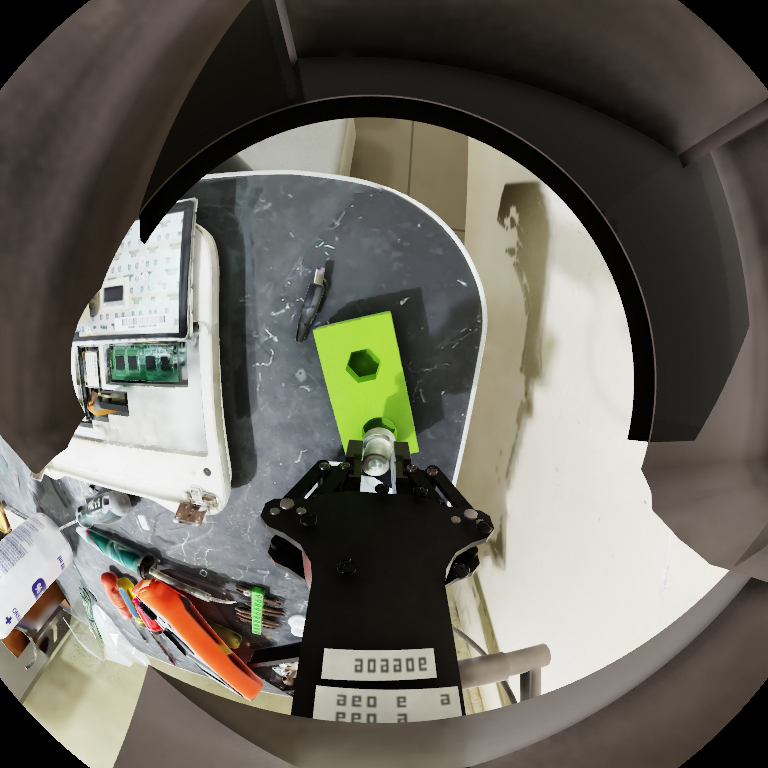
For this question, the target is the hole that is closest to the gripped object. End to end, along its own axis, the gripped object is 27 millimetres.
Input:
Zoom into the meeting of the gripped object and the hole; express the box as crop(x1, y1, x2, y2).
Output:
crop(340, 380, 440, 480)
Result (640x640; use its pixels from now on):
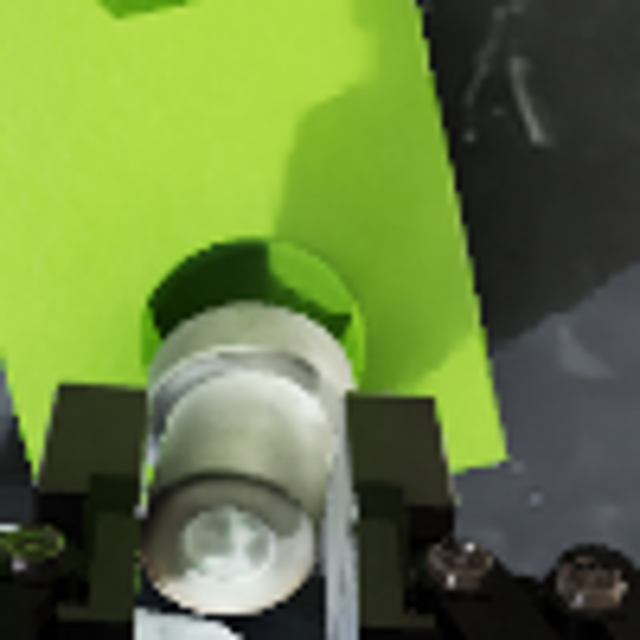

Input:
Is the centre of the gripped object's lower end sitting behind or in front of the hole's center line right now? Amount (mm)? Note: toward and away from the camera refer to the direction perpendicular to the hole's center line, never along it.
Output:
behind, 2 mm

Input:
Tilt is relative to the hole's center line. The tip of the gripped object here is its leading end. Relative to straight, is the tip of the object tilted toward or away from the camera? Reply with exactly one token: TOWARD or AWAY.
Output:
TOWARD

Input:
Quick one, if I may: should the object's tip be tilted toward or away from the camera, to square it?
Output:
Away

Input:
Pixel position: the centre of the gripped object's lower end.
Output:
(251, 390)

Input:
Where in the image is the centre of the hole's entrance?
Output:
(252, 347)

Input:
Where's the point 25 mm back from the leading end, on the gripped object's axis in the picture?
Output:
(251, 552)

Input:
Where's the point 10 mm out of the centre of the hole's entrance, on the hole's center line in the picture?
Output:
(253, 388)

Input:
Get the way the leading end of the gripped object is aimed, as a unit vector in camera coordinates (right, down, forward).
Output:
[-0.01, -0.41, 0.91]

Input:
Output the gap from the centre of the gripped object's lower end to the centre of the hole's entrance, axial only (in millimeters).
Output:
7 mm

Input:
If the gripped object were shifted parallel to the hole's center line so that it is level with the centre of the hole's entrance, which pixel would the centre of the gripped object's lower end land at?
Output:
(250, 362)

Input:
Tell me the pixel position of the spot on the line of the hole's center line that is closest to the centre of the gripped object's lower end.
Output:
(253, 375)

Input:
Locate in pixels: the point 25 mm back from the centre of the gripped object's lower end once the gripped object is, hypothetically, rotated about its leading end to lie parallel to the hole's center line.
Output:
(253, 509)
